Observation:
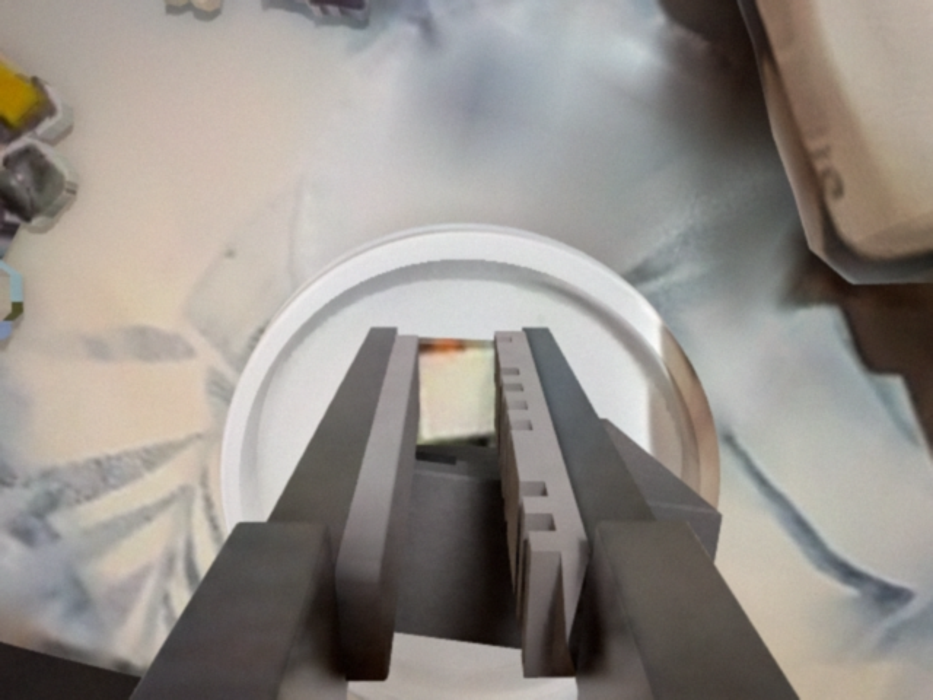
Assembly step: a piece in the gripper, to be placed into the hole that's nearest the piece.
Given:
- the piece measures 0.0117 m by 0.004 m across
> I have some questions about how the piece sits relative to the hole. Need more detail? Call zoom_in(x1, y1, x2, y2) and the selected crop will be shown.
zoom_in(280, 220, 590, 530)
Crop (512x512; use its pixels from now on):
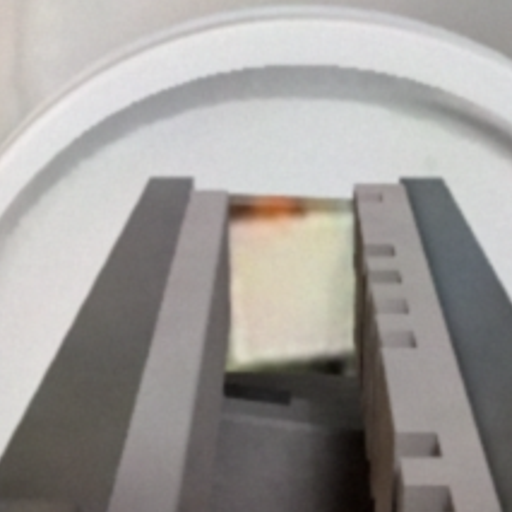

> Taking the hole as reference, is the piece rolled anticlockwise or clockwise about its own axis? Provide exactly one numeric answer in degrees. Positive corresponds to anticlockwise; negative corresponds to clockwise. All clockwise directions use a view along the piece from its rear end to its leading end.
2.7

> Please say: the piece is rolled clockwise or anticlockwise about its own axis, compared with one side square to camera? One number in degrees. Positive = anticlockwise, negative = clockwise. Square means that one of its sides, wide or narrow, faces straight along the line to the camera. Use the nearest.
1.3

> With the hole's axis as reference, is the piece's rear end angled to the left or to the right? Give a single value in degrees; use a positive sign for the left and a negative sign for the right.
5.0

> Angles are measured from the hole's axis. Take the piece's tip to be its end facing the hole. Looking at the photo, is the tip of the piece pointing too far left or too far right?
It's pointing too far right.

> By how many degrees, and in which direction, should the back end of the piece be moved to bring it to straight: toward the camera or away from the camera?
9.2°, away from the camera

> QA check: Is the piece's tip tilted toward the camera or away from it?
The tip is tilted 9.2° away from the camera.

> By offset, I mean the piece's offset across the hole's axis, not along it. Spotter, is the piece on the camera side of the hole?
Yes
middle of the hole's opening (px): (220, 389)
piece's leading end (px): (292, 364)
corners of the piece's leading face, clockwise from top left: (224, 353), (358, 358), (362, 376), (221, 371)
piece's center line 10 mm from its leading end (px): (297, 251)
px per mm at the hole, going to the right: 11.3
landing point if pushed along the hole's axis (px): (286, 405)
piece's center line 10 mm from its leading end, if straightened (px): (307, 248)
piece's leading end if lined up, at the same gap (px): (225, 349)
